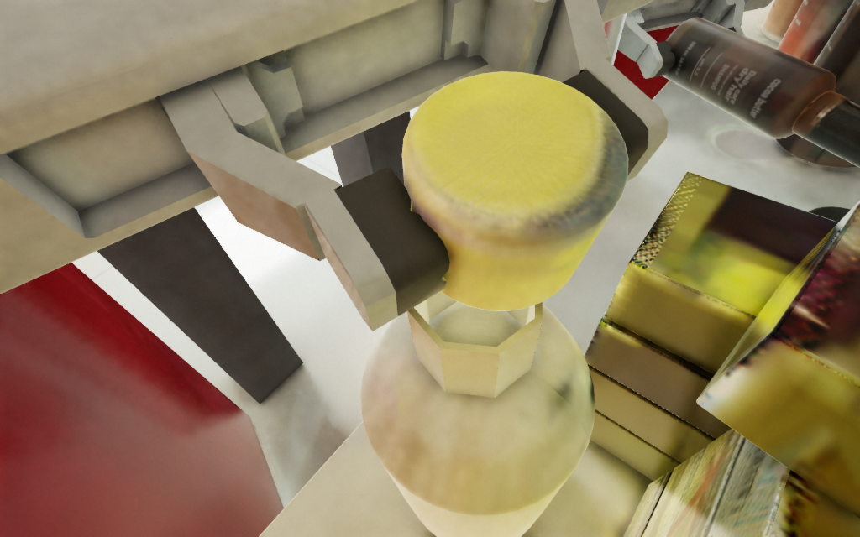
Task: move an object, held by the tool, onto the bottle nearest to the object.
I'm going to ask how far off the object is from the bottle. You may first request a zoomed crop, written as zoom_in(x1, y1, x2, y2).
zoom_in(220, 40, 630, 450)
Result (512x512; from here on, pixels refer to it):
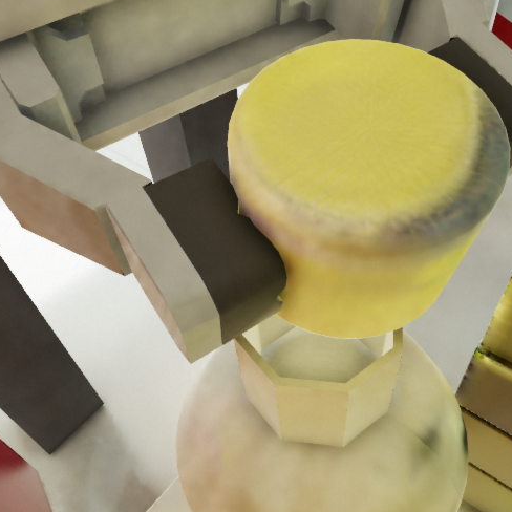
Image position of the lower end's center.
[341, 242]
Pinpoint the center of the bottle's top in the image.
[318, 314]
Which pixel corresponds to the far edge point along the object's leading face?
[345, 160]
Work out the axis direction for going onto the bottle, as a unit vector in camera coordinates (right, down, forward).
[0.08, 0.62, 0.78]
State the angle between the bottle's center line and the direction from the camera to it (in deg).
35.0 deg
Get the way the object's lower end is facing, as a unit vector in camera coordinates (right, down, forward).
[0.00, 0.47, 0.89]
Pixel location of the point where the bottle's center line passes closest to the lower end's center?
[318, 283]
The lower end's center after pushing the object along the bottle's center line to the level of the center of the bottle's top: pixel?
[339, 274]
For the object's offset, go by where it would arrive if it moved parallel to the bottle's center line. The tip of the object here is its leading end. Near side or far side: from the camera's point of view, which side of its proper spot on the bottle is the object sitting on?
Far side
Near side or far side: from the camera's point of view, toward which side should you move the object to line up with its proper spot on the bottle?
Near side
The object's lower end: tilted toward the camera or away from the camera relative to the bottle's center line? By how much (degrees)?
Away, 10.0 deg
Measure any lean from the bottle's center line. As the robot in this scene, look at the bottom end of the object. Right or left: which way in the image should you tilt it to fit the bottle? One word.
right
